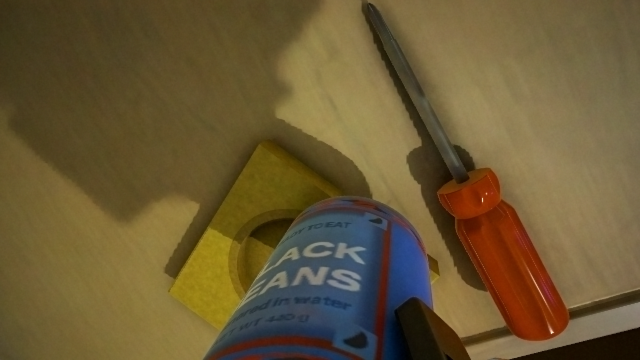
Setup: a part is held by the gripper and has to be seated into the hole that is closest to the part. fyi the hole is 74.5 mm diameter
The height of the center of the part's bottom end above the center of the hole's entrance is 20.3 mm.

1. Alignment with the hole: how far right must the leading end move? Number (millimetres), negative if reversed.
-27
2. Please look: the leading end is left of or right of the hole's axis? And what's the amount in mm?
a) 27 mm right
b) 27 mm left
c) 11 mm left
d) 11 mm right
a
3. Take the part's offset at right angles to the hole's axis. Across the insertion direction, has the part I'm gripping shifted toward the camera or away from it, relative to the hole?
It has shifted toward the camera.
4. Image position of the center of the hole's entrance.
x=294, y=275
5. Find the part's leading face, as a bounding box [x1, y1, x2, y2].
[283, 195, 427, 322]
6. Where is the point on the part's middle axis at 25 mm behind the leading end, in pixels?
x=345, y=292
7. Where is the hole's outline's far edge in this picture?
x=277, y=321
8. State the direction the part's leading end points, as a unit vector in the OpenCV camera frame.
[0.21, -0.32, 0.92]
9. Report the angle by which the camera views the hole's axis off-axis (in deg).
36
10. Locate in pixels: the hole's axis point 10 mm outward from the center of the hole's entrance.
x=289, y=284
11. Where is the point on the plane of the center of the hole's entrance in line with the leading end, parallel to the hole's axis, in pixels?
x=357, y=244
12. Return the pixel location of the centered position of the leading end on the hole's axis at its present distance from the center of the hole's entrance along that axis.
x=284, y=295
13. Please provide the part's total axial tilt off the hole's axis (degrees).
1
